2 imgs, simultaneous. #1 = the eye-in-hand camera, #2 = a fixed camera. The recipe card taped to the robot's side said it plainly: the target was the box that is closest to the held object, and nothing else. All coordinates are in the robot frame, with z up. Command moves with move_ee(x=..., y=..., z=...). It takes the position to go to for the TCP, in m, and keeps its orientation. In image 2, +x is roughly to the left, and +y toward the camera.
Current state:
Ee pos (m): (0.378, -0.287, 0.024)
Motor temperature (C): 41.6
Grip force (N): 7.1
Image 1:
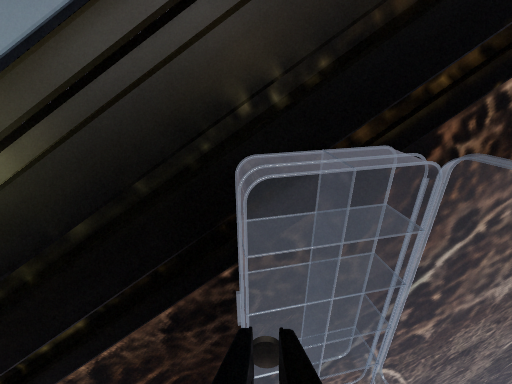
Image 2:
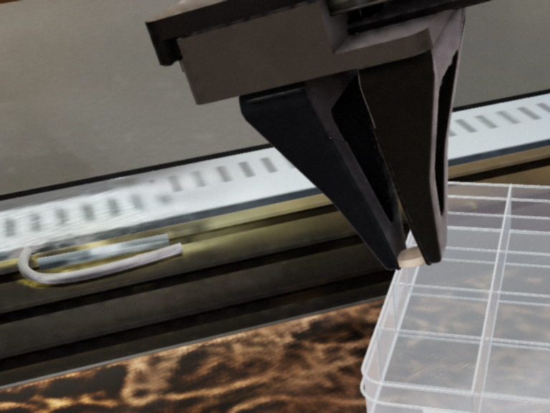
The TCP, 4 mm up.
move_ee(x=0.378, y=-0.287, z=0.028)
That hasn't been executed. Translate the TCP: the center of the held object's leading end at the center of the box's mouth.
move_ee(x=0.368, y=-0.288, z=0.022)
